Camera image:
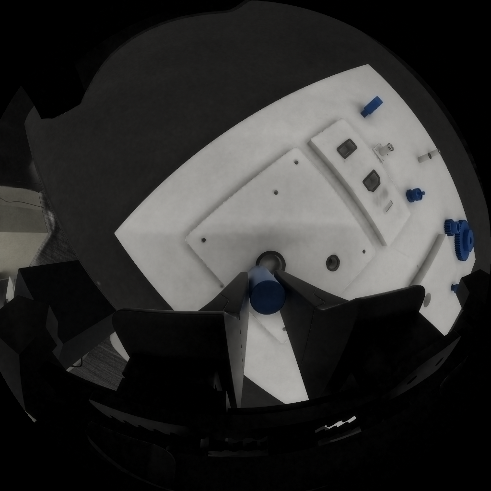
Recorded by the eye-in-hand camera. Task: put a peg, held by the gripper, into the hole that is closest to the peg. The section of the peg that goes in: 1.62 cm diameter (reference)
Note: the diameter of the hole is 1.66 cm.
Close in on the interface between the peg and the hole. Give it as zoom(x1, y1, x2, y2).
zoom(210, 210, 310, 310)
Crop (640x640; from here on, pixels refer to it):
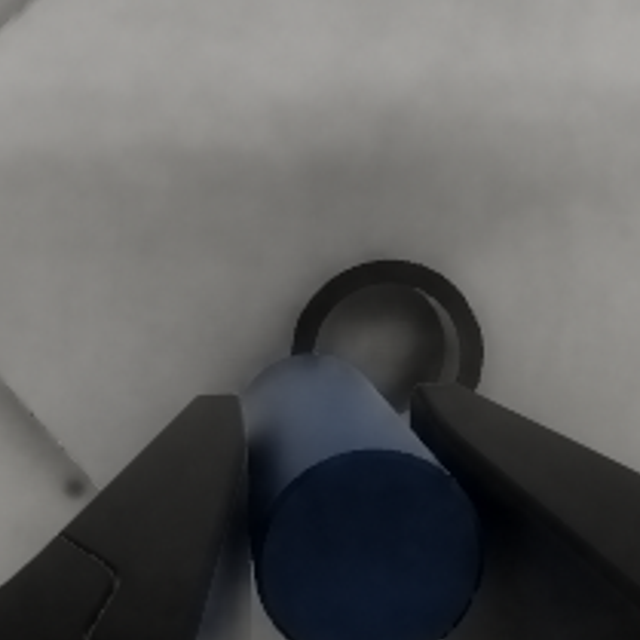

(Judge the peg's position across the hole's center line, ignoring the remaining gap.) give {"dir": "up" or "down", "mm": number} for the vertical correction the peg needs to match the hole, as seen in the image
{"dir": "up", "mm": 7.0}

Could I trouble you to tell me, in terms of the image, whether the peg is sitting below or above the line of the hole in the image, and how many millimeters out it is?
Below, 7.0 mm

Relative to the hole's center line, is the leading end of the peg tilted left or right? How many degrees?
right, 1 degree

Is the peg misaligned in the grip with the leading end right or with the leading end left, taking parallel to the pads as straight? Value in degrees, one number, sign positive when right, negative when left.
0

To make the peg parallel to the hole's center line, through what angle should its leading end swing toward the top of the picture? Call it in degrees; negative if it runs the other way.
0

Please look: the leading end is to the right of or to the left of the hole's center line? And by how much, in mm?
left, 8.9 mm

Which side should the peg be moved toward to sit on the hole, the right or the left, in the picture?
right

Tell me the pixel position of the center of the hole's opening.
(388, 358)

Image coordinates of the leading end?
(309, 425)

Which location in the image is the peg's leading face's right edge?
(382, 424)

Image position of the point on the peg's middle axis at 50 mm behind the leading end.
(379, 564)

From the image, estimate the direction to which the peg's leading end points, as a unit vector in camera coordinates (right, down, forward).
[-0.03, -0.03, 1.00]

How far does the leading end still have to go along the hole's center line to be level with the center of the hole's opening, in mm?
Can't tell exactly from nearly end-on: probably 0 to 7 mm. A look from the side would help.

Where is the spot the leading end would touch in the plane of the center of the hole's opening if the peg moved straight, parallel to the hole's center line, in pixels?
(307, 422)

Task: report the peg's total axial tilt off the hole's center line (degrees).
1 degree

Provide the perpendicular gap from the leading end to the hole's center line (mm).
11.3 mm
